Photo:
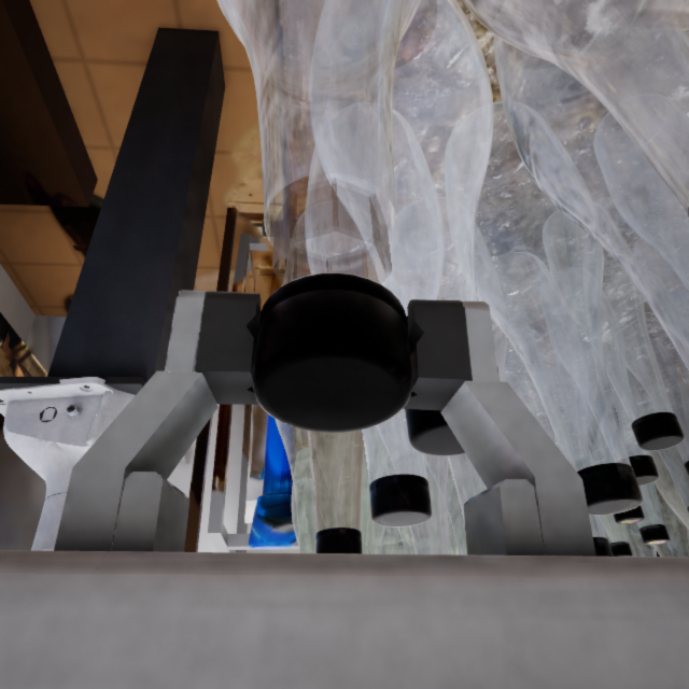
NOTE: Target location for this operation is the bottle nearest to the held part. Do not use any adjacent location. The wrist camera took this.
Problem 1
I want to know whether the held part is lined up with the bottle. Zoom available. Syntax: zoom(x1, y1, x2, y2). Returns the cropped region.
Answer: zoom(180, 160, 460, 440)
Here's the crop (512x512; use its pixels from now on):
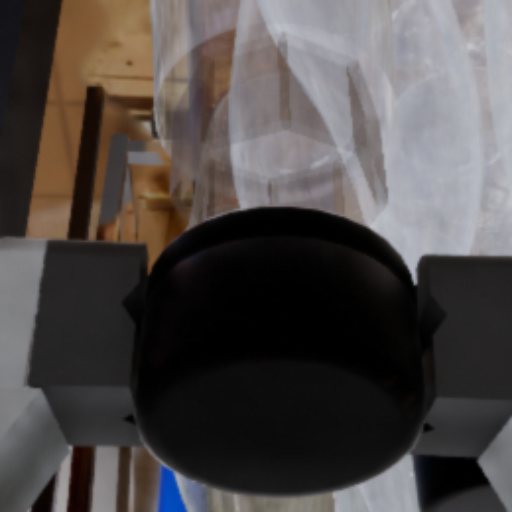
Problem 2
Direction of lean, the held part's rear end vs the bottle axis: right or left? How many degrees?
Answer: 2 degrees left
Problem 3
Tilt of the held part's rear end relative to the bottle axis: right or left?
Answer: Left
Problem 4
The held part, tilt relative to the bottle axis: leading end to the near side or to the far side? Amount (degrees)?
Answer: 4 degrees to the far side
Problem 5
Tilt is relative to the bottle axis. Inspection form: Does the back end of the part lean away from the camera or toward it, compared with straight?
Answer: The back end leans 4° toward the camera.
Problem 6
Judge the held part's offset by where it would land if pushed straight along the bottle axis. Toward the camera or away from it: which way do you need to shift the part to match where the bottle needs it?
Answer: Toward
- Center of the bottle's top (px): [279, 200]
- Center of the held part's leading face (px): [280, 300]
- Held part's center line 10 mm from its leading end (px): [280, 372]
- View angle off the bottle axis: 48 degrees
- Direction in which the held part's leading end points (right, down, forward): [-0.01, -0.79, 0.62]
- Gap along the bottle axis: 9 mm
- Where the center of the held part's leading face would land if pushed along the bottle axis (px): [278, 235]
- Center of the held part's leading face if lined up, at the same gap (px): [282, 267]
